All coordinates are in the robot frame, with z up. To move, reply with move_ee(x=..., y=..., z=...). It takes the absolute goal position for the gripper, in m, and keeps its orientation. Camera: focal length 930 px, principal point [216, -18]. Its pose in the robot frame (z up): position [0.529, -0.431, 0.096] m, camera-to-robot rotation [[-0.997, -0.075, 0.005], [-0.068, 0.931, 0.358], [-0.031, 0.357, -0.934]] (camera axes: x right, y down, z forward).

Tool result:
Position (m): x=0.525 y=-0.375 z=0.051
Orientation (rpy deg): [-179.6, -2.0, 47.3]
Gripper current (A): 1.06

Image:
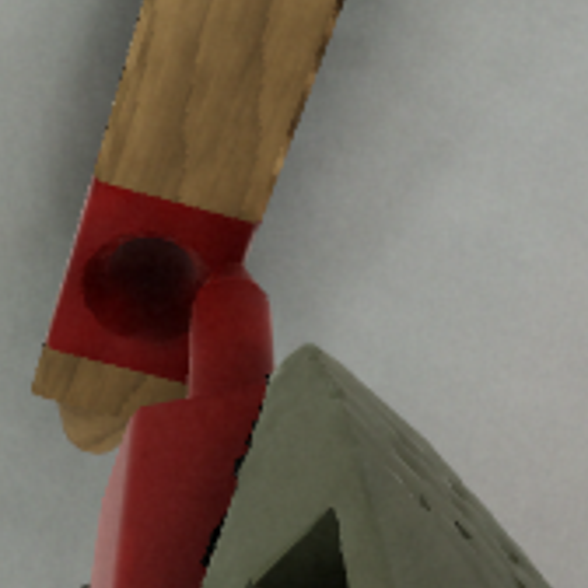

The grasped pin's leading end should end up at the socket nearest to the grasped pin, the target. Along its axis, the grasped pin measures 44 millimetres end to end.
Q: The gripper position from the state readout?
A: x=0.525 y=-0.375 z=0.051
